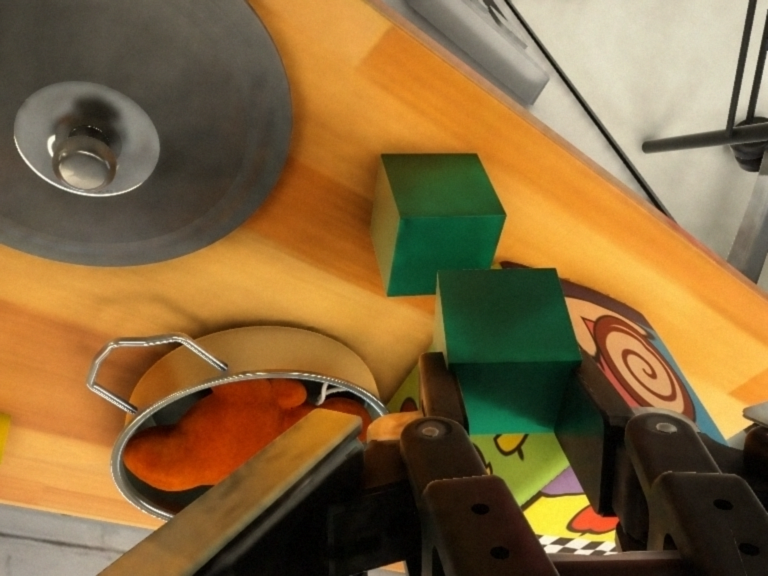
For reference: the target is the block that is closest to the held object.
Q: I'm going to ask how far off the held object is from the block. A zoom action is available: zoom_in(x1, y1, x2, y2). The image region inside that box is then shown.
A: zoom_in(310, 150, 610, 450)
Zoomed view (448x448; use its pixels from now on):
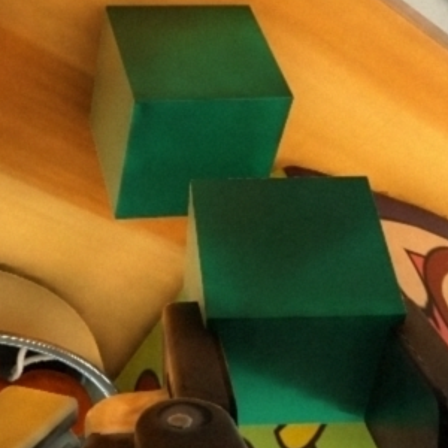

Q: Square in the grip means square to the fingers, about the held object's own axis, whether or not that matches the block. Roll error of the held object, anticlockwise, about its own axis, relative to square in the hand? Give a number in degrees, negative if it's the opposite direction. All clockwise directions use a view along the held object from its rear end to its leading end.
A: 0

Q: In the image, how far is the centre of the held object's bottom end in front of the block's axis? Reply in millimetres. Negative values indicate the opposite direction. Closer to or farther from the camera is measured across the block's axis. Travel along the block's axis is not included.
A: -5

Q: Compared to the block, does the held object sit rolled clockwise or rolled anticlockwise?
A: anticlockwise

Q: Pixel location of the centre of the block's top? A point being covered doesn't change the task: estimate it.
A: [201, 161]

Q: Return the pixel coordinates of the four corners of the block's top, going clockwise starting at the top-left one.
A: [134, 100], [296, 96], [259, 214], [113, 221]

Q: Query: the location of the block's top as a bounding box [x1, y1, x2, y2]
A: [113, 96, 296, 221]

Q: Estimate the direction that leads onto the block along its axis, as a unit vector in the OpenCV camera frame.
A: [-0.18, -0.70, 0.69]

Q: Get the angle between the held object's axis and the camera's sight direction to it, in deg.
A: 48°

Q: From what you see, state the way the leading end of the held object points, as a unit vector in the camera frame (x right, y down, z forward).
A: [-0.03, -0.72, 0.70]

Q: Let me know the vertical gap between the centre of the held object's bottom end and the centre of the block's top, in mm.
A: 18 mm

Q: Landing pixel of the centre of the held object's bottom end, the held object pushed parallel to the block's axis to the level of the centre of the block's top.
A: [242, 165]

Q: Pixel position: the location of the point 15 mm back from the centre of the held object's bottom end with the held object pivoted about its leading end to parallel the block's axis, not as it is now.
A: [296, 301]
